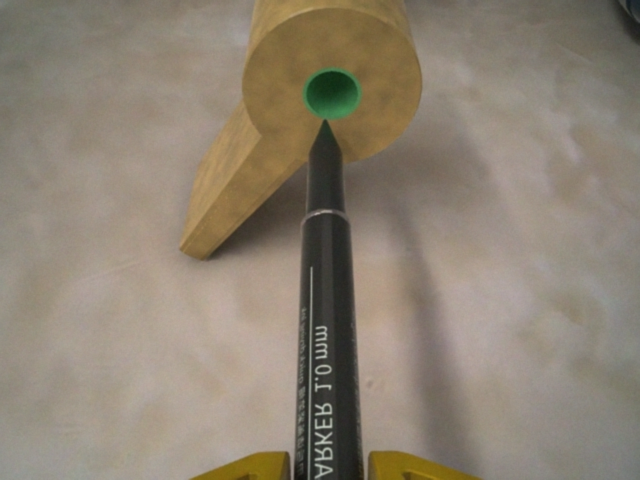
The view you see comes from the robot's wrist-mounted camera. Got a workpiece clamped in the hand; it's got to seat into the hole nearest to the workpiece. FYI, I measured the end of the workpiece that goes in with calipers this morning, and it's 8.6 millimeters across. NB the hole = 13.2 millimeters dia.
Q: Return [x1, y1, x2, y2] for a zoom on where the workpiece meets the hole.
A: [240, 20, 400, 180]
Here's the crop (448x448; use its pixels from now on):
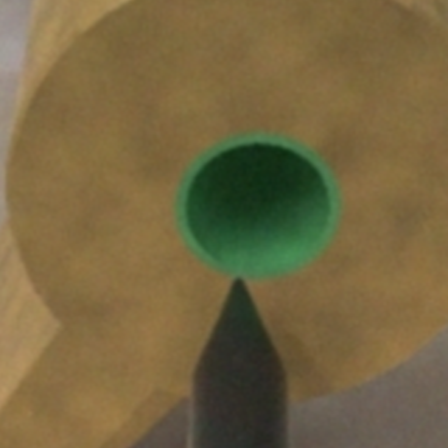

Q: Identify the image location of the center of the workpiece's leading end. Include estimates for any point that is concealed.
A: (238, 277)

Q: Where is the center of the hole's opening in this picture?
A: (257, 208)

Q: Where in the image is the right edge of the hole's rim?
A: (330, 205)

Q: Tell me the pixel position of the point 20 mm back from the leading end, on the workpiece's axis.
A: (239, 413)

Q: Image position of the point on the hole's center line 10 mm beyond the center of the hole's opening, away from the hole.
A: (260, 270)

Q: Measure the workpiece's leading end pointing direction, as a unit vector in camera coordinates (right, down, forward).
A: [0.00, -0.71, 0.70]

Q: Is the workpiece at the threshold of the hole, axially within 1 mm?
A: No

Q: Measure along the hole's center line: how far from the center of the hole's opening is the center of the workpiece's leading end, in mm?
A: 2.8 mm

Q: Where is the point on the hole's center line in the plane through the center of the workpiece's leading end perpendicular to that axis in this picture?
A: (258, 225)

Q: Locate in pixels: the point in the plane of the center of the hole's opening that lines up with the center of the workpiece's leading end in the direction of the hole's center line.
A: (238, 260)

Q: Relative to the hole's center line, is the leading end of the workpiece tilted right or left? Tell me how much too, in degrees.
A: Right, 0.5°

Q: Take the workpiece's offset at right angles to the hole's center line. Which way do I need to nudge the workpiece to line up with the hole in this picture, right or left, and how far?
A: Right, 2.0 mm

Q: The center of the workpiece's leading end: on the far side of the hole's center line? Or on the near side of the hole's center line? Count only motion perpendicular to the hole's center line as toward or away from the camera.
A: Far side

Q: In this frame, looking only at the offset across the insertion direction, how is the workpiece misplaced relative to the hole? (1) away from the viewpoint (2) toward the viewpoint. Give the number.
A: 1

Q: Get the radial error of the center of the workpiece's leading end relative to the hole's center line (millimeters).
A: 5.8 mm
